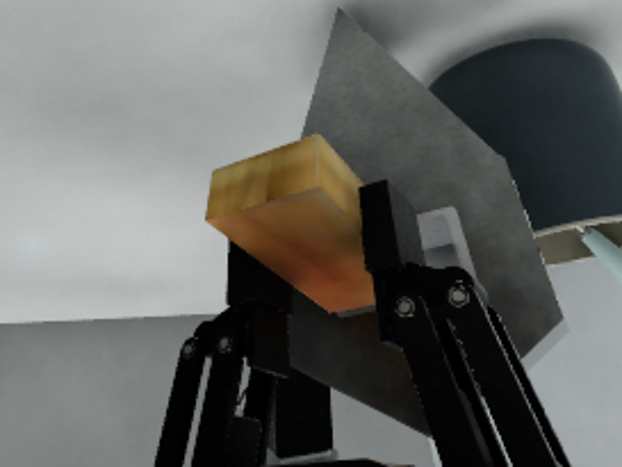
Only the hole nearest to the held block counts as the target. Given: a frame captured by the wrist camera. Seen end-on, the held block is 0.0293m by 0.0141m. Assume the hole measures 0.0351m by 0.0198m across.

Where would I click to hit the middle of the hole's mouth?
[395, 262]
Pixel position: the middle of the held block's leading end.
[374, 280]
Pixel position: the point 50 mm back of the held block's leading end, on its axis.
[282, 196]
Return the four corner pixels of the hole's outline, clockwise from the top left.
[334, 242], [445, 213], [466, 285], [345, 309]
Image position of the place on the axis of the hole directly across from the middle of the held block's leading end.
[392, 260]
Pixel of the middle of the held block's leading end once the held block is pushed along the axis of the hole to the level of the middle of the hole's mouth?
[378, 282]
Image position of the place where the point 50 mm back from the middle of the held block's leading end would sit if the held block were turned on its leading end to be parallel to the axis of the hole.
[298, 245]
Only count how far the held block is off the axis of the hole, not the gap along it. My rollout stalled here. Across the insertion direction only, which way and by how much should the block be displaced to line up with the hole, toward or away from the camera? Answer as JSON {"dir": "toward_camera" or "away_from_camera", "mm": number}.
{"dir": "toward_camera", "mm": 2.2}
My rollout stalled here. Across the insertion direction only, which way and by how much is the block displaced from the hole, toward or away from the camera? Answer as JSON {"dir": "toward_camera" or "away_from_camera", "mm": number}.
{"dir": "away_from_camera", "mm": 2.2}
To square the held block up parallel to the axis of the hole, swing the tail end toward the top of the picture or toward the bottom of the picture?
Down
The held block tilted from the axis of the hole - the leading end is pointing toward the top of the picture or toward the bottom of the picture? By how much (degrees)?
Down, 9°
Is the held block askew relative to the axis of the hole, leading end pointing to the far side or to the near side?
Near side
